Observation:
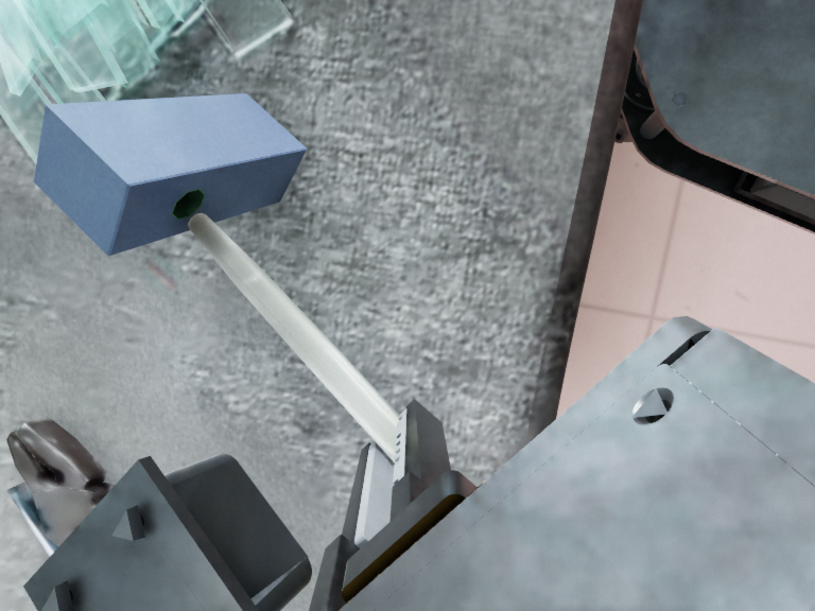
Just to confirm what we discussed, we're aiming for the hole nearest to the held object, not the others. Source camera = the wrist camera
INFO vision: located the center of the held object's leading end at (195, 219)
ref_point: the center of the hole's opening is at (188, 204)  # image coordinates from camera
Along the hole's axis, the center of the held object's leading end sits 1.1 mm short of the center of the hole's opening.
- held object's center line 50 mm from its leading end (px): (296, 329)
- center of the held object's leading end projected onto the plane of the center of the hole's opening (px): (193, 217)
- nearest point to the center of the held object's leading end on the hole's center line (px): (191, 206)

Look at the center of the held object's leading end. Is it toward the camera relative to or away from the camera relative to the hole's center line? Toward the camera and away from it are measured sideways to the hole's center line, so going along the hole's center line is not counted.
away
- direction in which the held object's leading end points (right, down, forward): [-0.69, -0.71, 0.14]
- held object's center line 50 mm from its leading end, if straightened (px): (303, 323)
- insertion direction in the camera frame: [-0.73, -0.68, 0.10]

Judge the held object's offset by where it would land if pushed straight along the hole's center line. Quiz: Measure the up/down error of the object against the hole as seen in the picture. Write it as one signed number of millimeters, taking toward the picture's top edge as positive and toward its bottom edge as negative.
-1.9 mm

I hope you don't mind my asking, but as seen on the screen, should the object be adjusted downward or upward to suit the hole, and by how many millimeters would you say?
Upward, 1.9 mm

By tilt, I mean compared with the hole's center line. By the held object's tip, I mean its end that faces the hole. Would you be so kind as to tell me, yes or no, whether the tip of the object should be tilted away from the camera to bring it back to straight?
No
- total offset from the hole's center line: 8.4 mm
